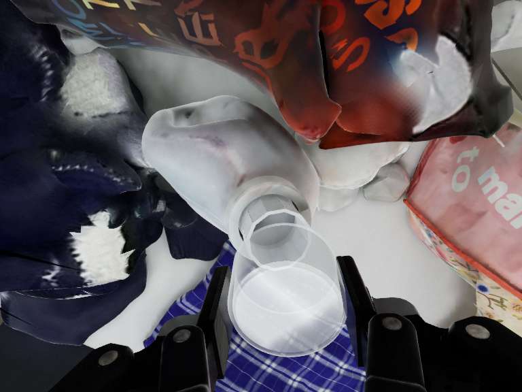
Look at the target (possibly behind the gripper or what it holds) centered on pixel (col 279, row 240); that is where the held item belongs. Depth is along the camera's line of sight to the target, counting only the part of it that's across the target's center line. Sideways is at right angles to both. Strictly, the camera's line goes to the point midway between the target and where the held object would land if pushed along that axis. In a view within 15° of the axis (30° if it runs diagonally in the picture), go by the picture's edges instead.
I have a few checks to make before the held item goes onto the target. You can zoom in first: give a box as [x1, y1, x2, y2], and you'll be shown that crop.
[170, 140, 370, 340]
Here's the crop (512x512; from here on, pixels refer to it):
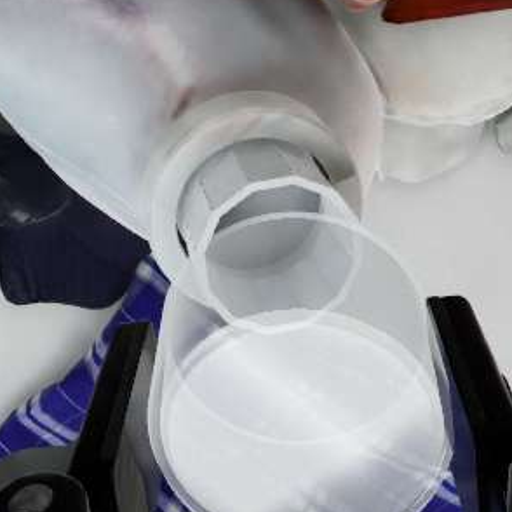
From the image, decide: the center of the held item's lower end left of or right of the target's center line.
Left
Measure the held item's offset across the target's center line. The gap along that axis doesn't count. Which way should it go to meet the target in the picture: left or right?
Right
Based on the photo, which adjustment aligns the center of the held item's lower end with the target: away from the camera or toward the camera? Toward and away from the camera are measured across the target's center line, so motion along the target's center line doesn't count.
Away
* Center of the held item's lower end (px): (295, 334)
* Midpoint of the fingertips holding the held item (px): (296, 356)
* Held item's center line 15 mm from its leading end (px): (297, 389)
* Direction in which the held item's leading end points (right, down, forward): [0.05, -0.33, 0.94]
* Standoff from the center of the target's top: 46.9 mm
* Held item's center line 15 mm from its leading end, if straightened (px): (320, 385)
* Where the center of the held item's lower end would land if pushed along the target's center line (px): (242, 227)
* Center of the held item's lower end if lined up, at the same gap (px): (344, 371)
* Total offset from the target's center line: 12.4 mm
